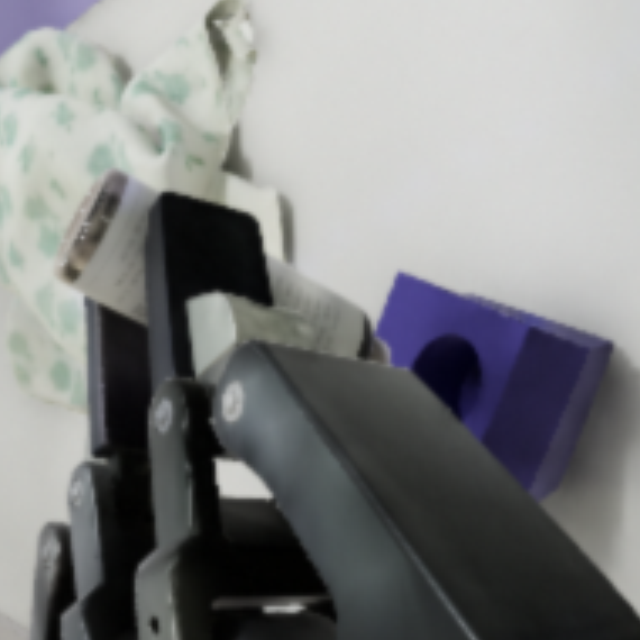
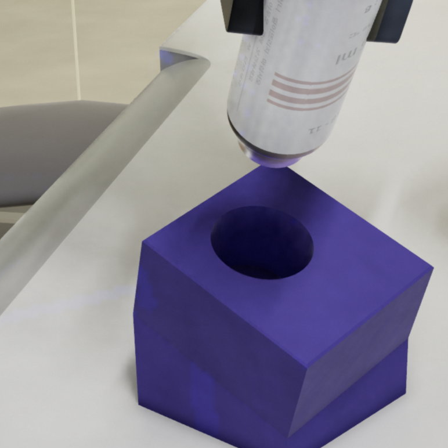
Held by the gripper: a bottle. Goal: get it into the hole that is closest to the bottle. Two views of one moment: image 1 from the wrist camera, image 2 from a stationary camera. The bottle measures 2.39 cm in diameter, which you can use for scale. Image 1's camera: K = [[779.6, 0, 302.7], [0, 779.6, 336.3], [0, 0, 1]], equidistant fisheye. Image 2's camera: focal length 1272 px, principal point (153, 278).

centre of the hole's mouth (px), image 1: (442, 382)
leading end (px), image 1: (365, 372)
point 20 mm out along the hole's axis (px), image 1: (384, 367)
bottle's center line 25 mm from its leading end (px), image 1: (273, 323)
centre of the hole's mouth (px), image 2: (262, 241)
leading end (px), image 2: (272, 138)
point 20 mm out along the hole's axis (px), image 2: (276, 178)
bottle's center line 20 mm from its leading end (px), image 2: (289, 82)
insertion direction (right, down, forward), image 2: [-0.10, 0.69, 0.72]
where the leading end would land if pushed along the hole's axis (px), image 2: (253, 229)
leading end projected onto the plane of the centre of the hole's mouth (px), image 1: (451, 394)

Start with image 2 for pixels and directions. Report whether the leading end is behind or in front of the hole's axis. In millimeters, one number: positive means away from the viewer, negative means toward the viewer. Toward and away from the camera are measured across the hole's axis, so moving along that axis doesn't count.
3.6

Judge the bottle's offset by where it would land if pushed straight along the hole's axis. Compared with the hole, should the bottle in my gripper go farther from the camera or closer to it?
It should go closer to the camera.

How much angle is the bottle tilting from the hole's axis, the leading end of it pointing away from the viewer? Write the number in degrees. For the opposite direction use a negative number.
14

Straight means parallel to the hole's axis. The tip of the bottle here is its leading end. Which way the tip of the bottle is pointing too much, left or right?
It points too much to the left.

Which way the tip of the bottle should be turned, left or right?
It should be turned to the right.

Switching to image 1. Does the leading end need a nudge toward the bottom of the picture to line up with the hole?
no
